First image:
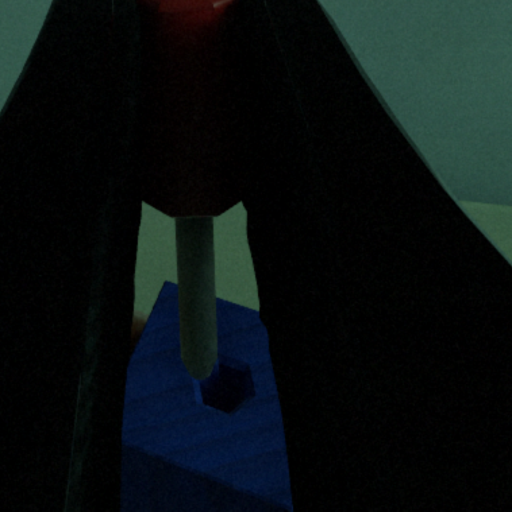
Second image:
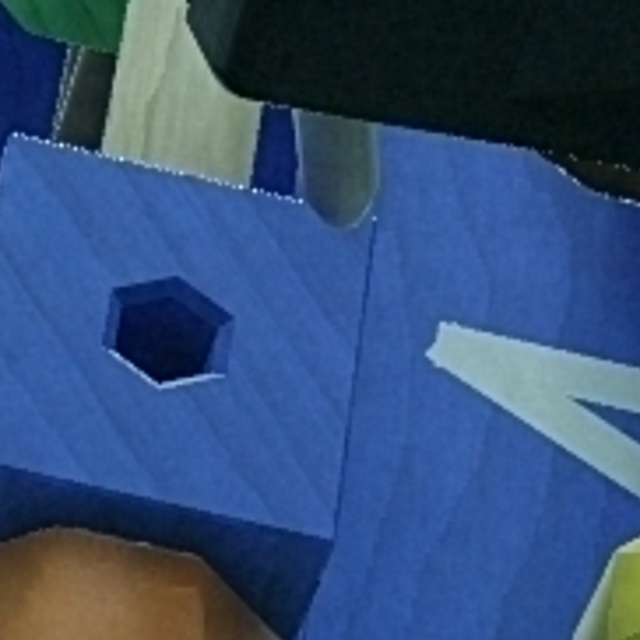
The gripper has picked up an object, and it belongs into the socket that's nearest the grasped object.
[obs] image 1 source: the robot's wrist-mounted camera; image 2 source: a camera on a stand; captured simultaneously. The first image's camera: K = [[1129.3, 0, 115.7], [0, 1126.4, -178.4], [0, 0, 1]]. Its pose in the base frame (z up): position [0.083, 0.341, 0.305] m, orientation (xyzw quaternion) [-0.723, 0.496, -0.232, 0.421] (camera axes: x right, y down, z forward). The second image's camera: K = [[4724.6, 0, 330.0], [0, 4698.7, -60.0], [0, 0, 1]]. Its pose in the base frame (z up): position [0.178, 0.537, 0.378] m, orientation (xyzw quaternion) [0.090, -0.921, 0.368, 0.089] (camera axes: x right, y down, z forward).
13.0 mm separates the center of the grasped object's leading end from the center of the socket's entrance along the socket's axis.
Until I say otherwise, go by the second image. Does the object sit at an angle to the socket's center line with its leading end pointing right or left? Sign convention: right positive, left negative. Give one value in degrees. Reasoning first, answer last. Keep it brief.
Leading end at [343, 215]
10 mm back along its center line: [333, 105]
If it were straight, that would be at [387, 99]
The difference has a component of 49.0 px left
At about 18.95 px/mm, that's 49.0 / 18.95 = 2.6 mm
Its rear end leans asin(2.6 / 10) = 15° that way, so its leading end points right
=> 15
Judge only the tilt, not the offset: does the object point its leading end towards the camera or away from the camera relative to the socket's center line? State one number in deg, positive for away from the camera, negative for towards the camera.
8
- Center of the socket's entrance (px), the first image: [223, 383]
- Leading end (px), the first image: [199, 374]
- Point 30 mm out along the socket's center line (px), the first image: [215, 224]
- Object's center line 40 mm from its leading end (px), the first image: [187, 47]
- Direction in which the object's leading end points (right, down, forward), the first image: [0.05, 0.96, 0.27]
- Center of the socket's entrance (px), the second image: [168, 330]
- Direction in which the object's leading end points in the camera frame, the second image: [0.06, 0.63, 0.77]
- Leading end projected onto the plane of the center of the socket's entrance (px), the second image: [289, 357]
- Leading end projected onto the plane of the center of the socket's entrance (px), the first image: [204, 438]
